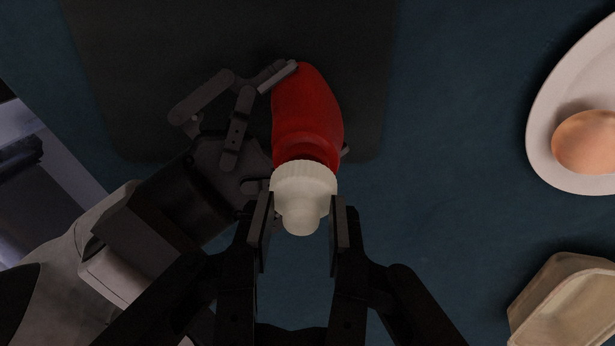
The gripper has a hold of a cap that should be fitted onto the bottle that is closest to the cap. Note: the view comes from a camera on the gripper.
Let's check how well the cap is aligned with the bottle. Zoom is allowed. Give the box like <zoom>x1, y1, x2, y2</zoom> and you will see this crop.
<zoom>260, 140, 380, 260</zoom>
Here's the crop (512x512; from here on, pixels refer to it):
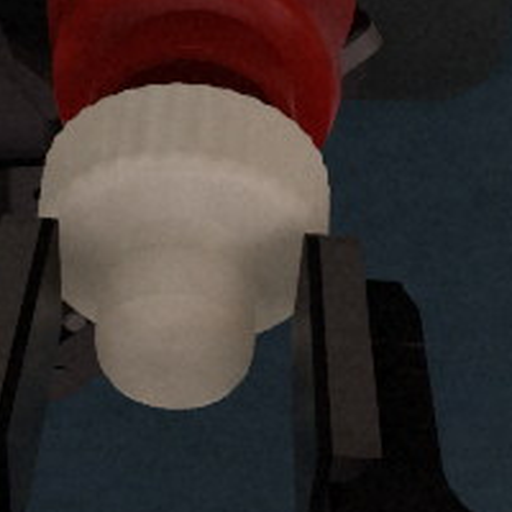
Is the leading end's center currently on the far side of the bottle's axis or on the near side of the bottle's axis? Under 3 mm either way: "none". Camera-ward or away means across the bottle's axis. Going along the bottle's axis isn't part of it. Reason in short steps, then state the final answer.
Leading end at [185, 186], bottle at [189, 142]
Gap along the axis ≈ 8.0 mm
Pushed straight on, it lands at [188, 154]
Its miss has a component of 12.4 px to the far side
Scale that way ≈ 6.03 px/mm
Offset = 12.4 / 6.03 = 2.1 mm
So: none
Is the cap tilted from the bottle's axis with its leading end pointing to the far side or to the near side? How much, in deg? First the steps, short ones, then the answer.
Leading end at [185, 186]
30 mm back along its center line: [172, 369]
If it were straight, that would be at [175, 328]
The difference has a component of 46.1 px to the far side
At about 6.5 px/mm, that's 46.1 / 6.5 = 7.1 mm
Its rear end leans asin(7.1 / 30) = 14° that way, so its leading end points to the near side
So: 14° to the near side
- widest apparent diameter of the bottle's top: 214 px
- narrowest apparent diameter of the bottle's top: 181 px
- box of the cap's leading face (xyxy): [44, 81, 327, 275]
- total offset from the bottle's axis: 2.1 mm
